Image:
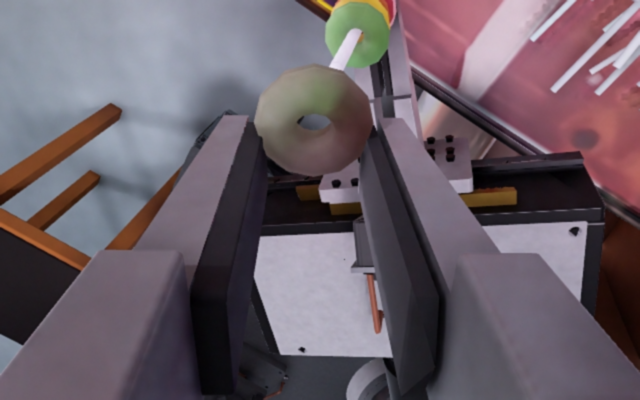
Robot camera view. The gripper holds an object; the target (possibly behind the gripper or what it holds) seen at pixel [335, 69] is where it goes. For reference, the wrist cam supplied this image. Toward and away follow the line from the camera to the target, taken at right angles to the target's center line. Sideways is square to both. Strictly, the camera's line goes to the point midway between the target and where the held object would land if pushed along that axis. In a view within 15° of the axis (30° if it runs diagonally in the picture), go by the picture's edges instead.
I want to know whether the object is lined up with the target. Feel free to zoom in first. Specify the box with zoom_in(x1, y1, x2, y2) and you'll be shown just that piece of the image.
zoom_in(170, 0, 400, 230)
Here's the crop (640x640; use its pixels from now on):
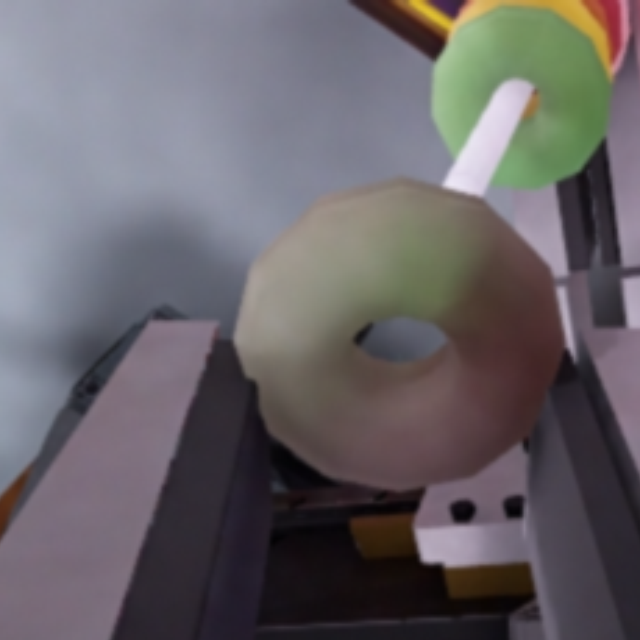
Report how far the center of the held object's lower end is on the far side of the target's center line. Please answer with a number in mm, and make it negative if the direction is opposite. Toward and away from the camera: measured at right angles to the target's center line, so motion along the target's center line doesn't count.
-5.2
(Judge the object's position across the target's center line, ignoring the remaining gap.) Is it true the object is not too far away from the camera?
Yes
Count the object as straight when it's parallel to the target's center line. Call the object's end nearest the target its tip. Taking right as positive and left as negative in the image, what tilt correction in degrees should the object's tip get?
15°
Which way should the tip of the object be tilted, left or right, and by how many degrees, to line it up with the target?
Right, 15 degrees
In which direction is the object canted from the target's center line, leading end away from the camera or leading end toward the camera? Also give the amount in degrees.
toward, 2 degrees
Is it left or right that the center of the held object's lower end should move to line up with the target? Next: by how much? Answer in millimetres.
left, 0.3 mm
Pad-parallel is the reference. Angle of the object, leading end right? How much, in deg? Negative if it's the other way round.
0
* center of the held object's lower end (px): (400, 304)
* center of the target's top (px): (459, 193)
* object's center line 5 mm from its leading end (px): (400, 352)
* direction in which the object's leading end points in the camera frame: [-0.02, -0.67, 0.75]
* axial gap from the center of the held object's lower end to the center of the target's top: 34.0 mm
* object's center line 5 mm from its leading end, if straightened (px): (380, 339)
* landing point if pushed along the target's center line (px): (494, 139)
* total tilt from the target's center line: 16 degrees
